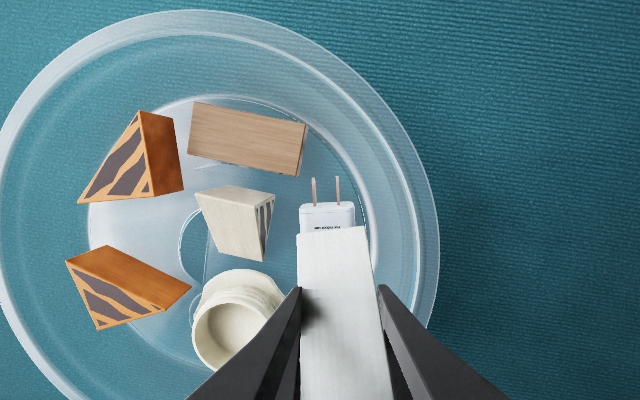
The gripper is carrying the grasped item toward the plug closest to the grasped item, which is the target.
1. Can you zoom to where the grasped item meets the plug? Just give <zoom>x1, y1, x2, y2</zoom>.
<zoom>200, 130, 450, 380</zoom>
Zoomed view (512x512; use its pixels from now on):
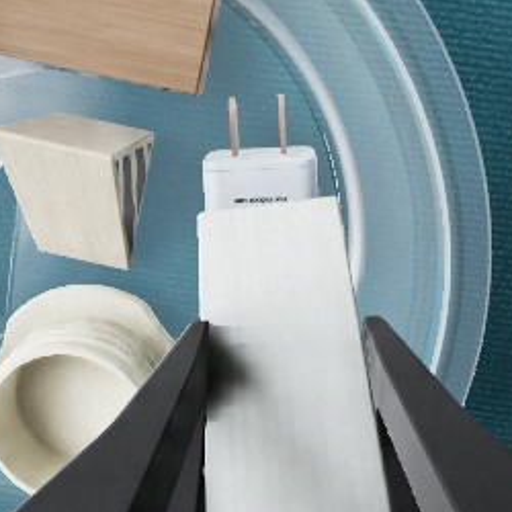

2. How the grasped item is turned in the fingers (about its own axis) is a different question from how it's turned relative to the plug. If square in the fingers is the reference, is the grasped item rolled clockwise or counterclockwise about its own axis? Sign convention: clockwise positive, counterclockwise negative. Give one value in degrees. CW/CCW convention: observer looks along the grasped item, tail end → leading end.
-5

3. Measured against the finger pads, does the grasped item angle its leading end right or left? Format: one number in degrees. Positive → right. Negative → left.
0
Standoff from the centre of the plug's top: 28.8 mm
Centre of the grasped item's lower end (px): (281, 299)

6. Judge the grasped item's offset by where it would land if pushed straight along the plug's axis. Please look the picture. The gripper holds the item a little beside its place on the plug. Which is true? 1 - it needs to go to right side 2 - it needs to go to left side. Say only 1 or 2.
2

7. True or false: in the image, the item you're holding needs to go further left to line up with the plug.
True
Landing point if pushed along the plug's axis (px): (281, 252)
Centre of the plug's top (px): (262, 244)

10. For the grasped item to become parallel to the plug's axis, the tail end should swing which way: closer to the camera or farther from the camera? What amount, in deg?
4 degrees closer

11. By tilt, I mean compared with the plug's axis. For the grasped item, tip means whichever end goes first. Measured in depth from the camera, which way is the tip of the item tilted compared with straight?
Toward the camera
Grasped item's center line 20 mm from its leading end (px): (282, 356)

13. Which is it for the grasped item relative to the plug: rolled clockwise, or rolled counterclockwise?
Counterclockwise

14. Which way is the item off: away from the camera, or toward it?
away

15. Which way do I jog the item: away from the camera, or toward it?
toward
